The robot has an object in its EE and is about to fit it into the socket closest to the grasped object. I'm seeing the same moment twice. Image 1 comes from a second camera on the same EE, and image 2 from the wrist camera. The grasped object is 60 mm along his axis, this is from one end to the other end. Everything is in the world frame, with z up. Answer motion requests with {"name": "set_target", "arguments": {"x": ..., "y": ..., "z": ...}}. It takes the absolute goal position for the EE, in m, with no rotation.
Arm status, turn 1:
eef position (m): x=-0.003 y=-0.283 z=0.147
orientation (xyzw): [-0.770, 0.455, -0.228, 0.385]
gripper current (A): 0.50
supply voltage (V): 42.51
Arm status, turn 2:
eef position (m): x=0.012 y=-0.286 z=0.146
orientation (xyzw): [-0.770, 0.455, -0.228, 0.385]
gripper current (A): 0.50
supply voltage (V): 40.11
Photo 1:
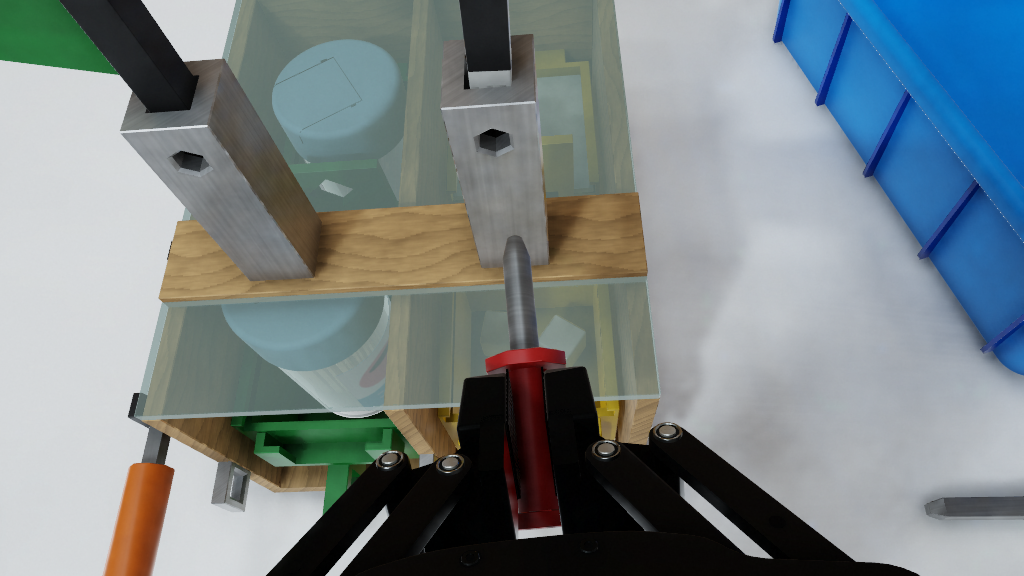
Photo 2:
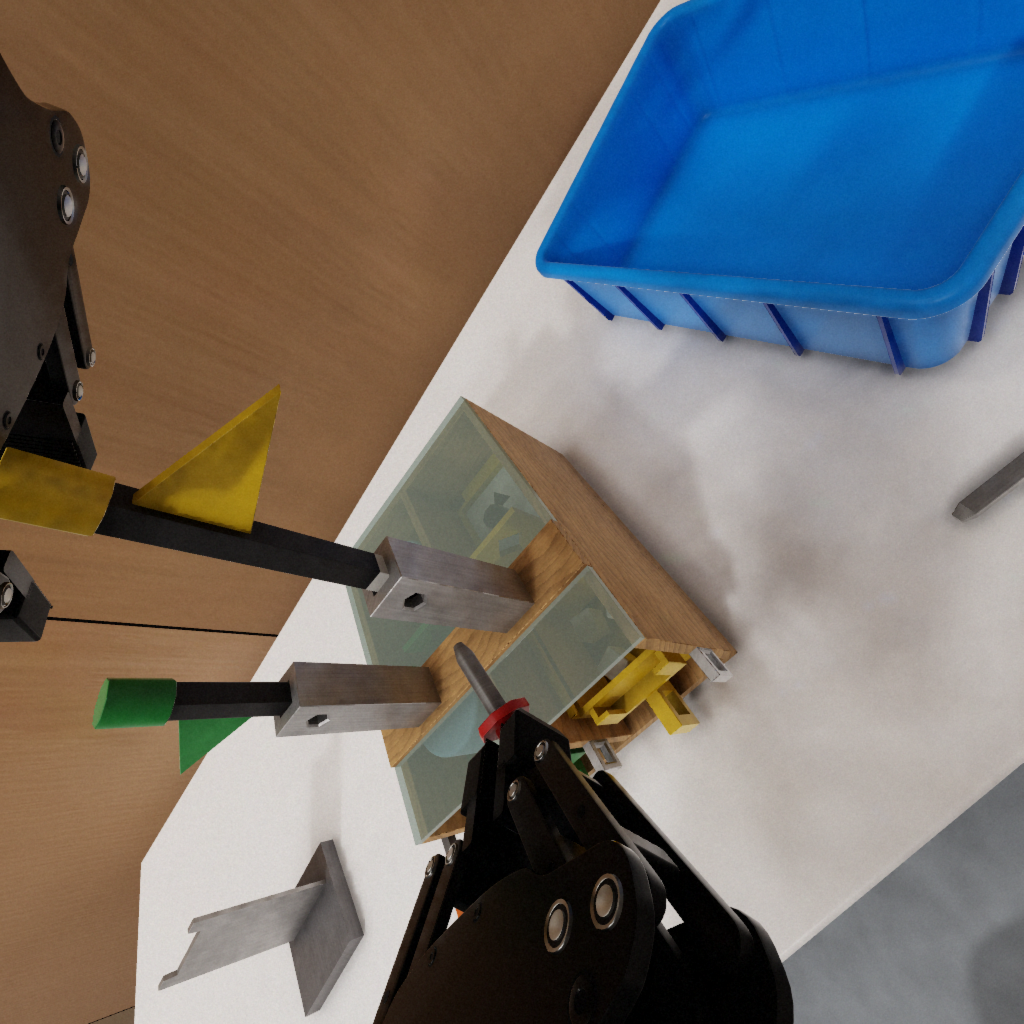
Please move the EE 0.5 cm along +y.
{"name": "set_target", "arguments": {"x": 0.012, "y": -0.281, "z": 0.146}}
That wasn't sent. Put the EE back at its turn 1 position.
{"name": "set_target", "arguments": {"x": -0.003, "y": -0.283, "z": 0.147}}
